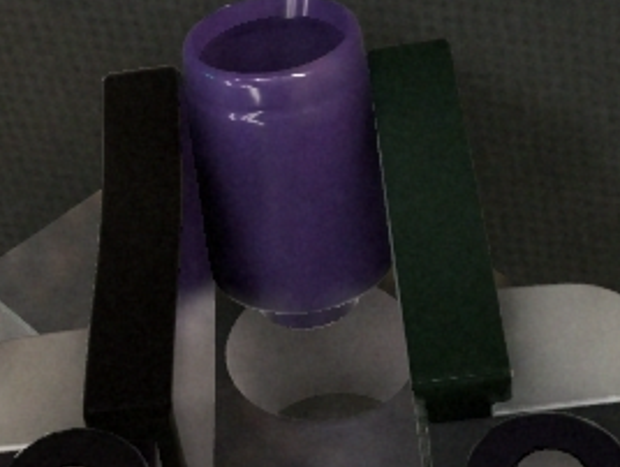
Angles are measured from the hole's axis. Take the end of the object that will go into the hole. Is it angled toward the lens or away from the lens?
Toward the lens
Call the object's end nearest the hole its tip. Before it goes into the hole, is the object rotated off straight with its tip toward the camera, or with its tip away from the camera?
It's rotated with its tip toward the camera.
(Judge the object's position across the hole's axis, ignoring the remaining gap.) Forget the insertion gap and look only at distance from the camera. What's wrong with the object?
Too far from the camera.
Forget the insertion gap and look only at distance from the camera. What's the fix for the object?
Move it toward the camera.
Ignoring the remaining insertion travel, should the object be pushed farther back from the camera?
No.
